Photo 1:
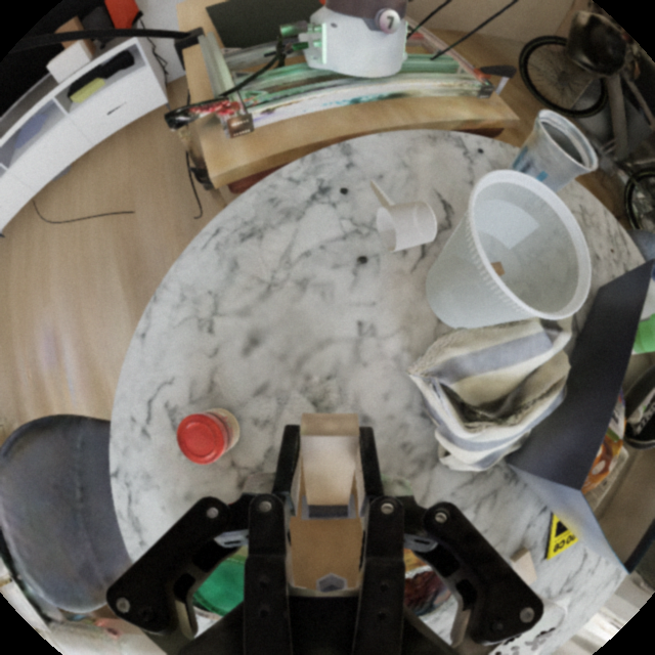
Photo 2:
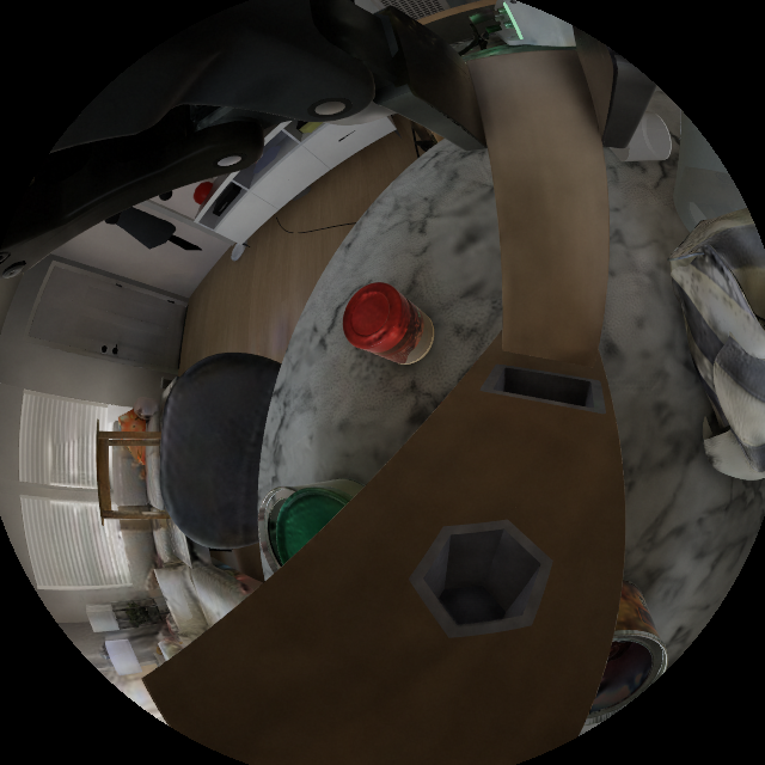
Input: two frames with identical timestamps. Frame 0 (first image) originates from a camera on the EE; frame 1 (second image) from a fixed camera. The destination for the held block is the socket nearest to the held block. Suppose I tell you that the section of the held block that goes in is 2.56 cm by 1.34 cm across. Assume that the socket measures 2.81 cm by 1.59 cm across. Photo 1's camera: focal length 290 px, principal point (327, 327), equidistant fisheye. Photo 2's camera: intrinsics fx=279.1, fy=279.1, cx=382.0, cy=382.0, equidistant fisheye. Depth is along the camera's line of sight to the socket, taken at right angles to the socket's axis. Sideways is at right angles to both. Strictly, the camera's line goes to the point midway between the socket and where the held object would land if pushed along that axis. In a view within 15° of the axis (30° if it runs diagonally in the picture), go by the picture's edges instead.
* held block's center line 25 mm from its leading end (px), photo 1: (328, 478)
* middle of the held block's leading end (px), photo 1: (327, 496)
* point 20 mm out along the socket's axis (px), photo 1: (328, 491)
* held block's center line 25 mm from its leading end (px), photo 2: (555, 256)
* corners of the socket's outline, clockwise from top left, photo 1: (307, 497), (349, 496), (350, 516), (306, 517)
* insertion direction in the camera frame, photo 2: [0.12, 0.89, 0.43]
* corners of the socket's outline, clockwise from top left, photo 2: (504, 367), (590, 381), (594, 408), (492, 389)
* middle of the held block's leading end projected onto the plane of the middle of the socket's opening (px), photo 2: (546, 381)
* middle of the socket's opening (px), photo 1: (328, 507)

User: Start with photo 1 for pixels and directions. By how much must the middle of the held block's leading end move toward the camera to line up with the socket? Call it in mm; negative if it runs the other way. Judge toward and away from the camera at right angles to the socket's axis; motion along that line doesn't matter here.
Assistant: +2.7

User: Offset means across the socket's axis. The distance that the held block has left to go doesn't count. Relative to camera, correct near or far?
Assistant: Near
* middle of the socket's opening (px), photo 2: (545, 385)
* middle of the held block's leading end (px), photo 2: (550, 348)
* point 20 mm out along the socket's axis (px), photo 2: (553, 314)

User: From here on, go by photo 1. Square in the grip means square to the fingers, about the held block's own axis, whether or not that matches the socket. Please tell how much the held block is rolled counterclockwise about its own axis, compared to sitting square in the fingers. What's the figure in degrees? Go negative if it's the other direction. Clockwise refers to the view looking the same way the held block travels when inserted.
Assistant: +1

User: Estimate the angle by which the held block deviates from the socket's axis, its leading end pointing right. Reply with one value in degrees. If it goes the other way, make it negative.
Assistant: -1

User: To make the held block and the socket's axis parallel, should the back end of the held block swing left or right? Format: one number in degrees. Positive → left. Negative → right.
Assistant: +1
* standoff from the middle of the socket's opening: 10.0 mm
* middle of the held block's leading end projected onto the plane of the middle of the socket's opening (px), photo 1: (328, 503)

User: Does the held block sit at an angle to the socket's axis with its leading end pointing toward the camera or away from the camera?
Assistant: away

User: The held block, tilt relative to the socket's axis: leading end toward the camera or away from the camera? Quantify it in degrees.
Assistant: away, 8°
